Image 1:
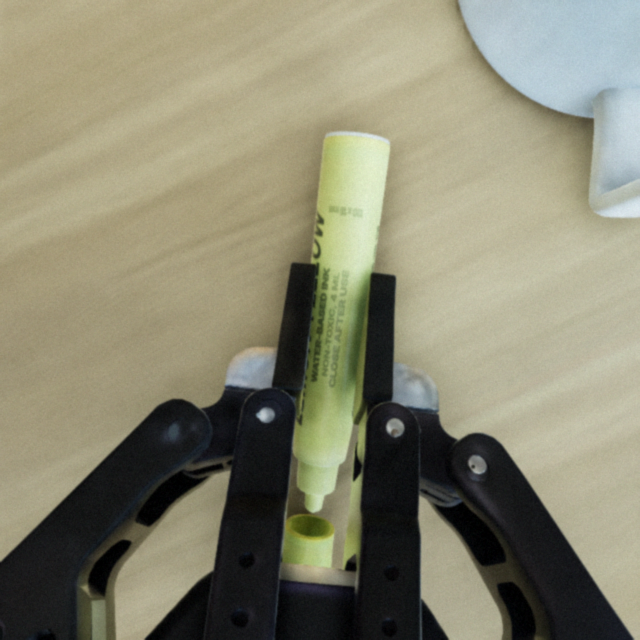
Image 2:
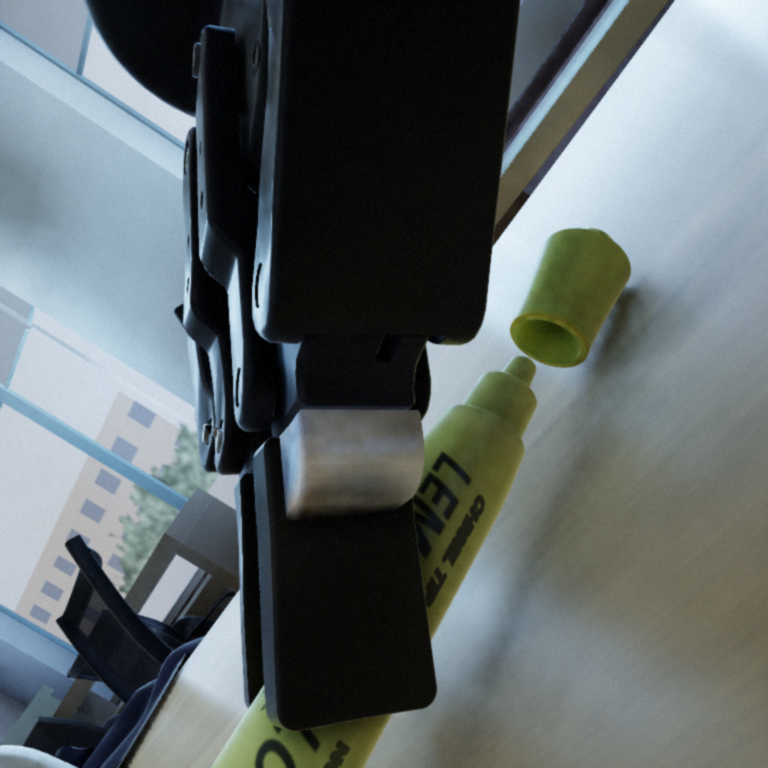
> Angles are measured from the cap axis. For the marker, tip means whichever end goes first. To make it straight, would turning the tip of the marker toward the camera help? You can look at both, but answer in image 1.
Yes
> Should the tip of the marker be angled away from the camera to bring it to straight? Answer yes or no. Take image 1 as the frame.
no
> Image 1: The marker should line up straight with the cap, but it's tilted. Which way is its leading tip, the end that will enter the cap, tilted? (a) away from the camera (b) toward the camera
a
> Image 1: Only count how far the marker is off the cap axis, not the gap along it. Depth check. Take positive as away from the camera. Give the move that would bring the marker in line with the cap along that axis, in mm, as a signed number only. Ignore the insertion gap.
+2.1
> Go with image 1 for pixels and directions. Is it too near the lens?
Yes
